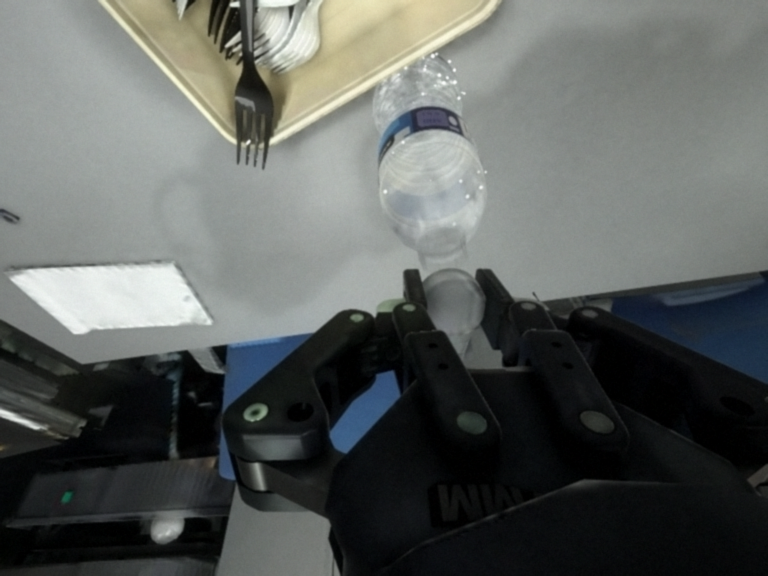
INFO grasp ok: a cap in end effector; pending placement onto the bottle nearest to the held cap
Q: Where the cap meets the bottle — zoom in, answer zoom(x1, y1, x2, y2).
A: zoom(380, 210, 500, 330)
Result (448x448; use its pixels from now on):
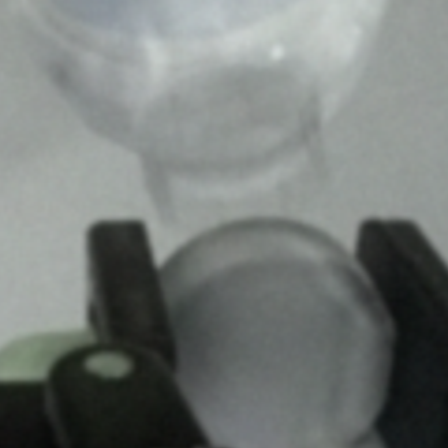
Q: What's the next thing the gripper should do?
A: Swing the cap's rear end 6 degrees left and 24 degrees farther from the camera, pivoting on its leading end. Shift the cap 1.0 mm right and 4.5 mm closer to the camera. Then guide it straight on.
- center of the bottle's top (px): (237, 181)
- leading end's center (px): (253, 324)
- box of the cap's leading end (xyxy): [134, 213, 372, 427]
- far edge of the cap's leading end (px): (276, 424)
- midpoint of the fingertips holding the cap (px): (244, 288)
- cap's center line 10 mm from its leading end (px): (268, 363)
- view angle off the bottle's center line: 46 degrees
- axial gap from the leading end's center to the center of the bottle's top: 20.2 mm
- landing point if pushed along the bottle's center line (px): (233, 206)
